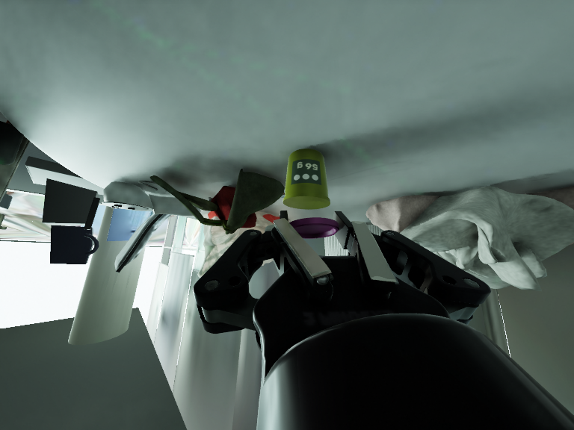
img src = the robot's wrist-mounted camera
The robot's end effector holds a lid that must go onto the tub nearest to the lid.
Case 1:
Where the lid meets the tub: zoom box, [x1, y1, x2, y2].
[250, 160, 360, 270]
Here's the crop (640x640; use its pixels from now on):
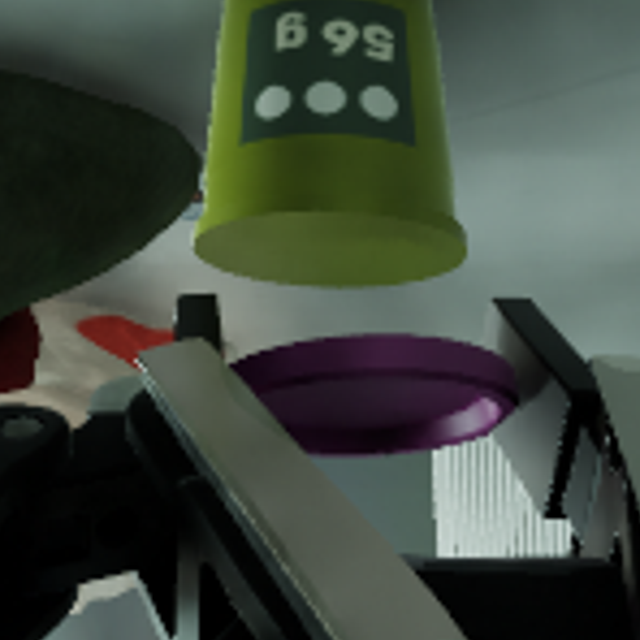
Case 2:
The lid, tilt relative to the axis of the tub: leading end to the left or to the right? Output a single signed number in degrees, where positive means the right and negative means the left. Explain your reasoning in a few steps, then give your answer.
Leading end at (360, 386)
10 mm back along its center line: (363, 444)
If it were straight, that would be at (358, 446)
The difference has a component of 5.0 px to the right
At about 6.16 px/mm, that's 5.0 / 6.16 = 0.8 mm
Its rear end leans asin(0.8 / 10) = 5° that way, so its leading end points to the left
Answer: -5
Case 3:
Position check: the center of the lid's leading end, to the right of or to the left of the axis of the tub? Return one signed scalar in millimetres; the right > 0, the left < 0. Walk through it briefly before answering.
Leading end at (360, 386), tub at (328, 254)
Gap along the axis ≈ 22.3 mm
Pushed straight on, it lands at (363, 257)
Its miss has a component of 36.0 px to the right
Scale that way ≈ 5.87 px/mm
Offset = 36.0 / 5.87 = 6.1 mm
Answer: 6.1
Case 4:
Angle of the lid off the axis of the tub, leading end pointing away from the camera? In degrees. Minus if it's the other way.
9
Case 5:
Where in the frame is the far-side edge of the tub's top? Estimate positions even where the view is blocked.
(329, 288)
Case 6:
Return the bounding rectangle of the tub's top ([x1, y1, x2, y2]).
[192, 211, 467, 287]
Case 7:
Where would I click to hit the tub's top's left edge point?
(192, 251)
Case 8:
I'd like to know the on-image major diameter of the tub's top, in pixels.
275 px
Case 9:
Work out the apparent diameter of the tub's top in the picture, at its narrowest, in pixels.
76 px
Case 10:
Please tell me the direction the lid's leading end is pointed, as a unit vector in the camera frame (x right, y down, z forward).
[0.00, -0.93, 0.37]
